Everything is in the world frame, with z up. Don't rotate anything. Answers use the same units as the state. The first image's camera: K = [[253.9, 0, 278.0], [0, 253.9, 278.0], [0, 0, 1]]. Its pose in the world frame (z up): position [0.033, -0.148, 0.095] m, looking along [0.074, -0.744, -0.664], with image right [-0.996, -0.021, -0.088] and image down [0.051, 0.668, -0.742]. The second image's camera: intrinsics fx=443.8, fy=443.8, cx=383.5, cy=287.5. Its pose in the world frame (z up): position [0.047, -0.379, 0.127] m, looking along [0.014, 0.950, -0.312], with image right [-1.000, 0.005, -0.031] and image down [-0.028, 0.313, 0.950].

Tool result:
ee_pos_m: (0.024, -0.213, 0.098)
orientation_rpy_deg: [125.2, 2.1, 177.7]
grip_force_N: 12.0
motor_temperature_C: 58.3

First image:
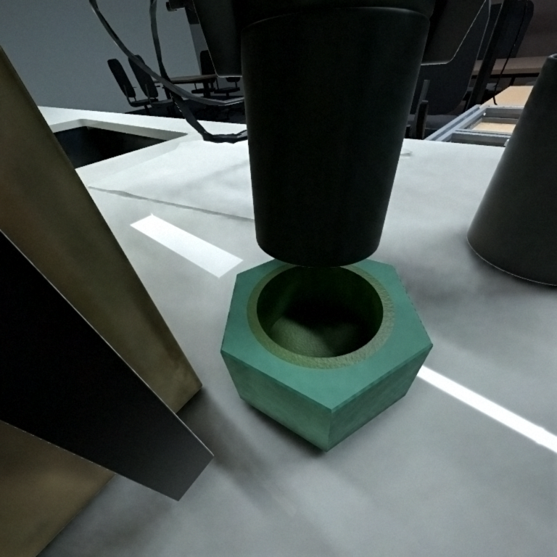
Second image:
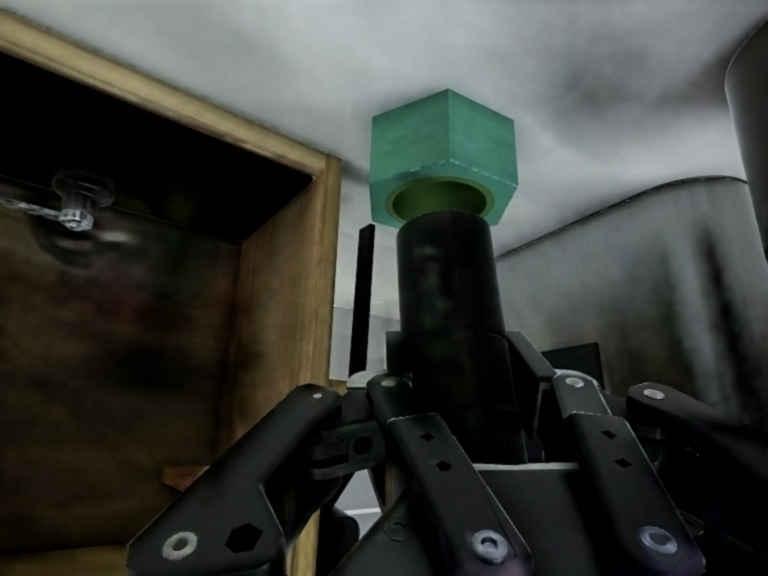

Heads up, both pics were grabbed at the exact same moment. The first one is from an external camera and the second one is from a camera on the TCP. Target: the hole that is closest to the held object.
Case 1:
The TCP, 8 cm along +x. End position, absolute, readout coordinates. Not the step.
(0.104, -0.213, 0.098)

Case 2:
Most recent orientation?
[125.2, 2.1, 177.7]
